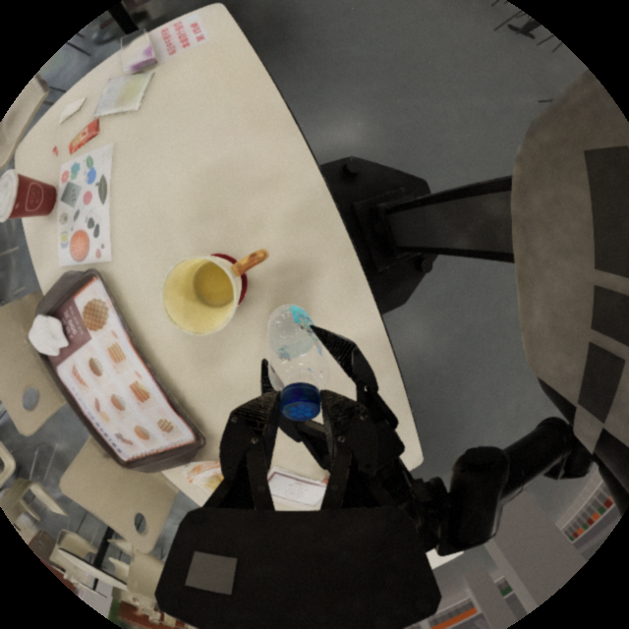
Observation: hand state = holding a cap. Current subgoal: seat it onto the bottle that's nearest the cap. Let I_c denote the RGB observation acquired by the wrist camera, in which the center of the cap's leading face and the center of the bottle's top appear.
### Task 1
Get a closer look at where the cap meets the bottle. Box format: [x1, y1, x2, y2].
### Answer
[260, 350, 360, 450]
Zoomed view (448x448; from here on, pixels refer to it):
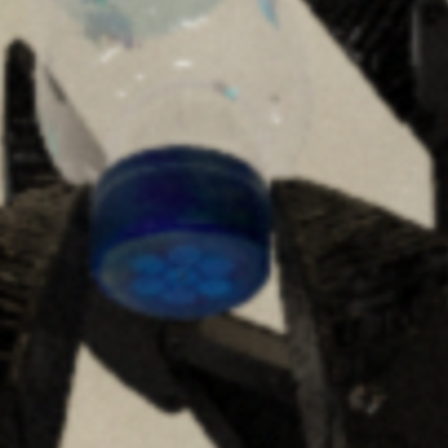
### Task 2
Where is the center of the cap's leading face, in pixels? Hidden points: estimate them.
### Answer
(181, 199)
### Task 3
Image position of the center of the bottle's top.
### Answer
(198, 189)
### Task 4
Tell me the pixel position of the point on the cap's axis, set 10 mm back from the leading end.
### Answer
(181, 245)
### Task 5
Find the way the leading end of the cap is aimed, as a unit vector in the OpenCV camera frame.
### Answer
[-0.04, -0.57, 0.82]
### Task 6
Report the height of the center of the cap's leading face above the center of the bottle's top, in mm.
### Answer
7.8 mm
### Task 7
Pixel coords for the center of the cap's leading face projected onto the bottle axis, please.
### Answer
(204, 212)
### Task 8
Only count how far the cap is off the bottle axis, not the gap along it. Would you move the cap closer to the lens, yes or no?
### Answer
No
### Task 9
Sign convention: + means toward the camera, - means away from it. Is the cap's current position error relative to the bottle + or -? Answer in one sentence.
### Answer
The error is +.
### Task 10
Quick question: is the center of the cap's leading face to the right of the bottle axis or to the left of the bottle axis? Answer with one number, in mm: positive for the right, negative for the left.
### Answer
-3.4
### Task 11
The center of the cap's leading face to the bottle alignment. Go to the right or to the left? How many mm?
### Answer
Right, 3.4 mm
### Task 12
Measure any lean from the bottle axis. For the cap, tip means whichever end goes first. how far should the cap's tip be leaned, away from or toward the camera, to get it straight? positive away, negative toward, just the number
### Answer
+19°
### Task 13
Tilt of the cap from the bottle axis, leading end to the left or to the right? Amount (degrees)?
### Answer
Right, 9°
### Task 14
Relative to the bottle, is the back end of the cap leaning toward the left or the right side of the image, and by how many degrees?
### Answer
Toward the left side, 9 degrees
